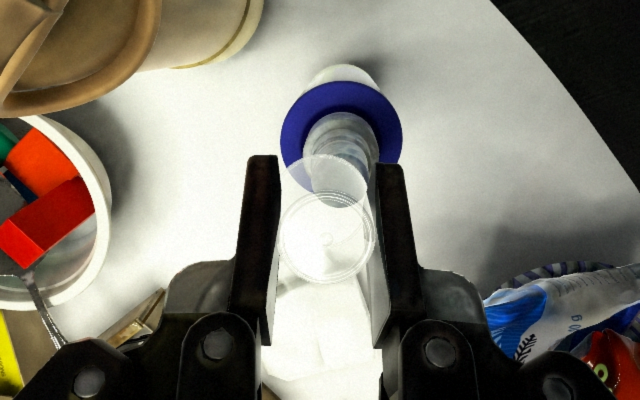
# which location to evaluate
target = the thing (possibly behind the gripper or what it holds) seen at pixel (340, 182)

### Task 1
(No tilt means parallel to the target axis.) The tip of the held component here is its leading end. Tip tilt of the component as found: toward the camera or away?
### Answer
As found, the tip is tilted 7° away from the camera.
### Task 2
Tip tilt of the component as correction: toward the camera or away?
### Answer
As correction, the tip should be tilted 7° toward the camera.
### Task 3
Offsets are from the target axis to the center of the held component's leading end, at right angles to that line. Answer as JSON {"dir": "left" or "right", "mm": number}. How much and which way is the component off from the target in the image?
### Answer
{"dir": "left", "mm": 5}
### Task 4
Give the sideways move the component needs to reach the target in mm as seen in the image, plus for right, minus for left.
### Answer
+5 mm
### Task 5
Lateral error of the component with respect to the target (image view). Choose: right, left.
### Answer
Left
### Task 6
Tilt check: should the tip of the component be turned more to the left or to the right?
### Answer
right
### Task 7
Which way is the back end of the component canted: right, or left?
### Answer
It's canted right.
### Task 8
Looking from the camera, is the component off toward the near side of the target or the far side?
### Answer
Far side
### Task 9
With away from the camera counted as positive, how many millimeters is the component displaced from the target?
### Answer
3 mm
